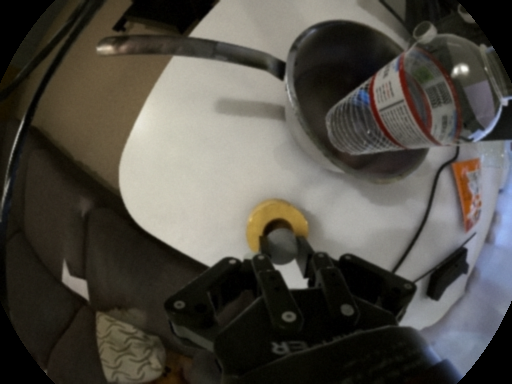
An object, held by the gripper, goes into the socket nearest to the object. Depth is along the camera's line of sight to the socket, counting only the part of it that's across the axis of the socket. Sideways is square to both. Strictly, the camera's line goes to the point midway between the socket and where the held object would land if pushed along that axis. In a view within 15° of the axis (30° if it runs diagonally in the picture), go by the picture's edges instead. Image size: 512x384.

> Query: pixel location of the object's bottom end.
(280, 241)
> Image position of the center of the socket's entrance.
(278, 234)
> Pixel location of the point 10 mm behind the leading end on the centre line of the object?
(281, 248)
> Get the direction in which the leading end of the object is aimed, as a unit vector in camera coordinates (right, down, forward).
[-0.01, -0.44, 0.90]
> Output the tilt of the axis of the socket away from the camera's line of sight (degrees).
21
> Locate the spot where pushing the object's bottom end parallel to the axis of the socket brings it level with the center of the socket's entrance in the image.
(278, 235)
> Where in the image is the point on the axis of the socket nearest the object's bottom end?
(280, 240)
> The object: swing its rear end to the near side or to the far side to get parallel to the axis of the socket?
near side
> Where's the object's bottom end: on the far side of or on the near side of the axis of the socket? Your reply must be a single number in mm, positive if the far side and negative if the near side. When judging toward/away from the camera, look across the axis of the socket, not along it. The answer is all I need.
1.0
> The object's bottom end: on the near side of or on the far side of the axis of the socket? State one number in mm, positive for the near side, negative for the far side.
-1.0
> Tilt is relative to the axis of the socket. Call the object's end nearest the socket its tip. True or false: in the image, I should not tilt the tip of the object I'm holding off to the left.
False
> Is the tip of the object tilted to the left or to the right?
The tip is tilted to the right.
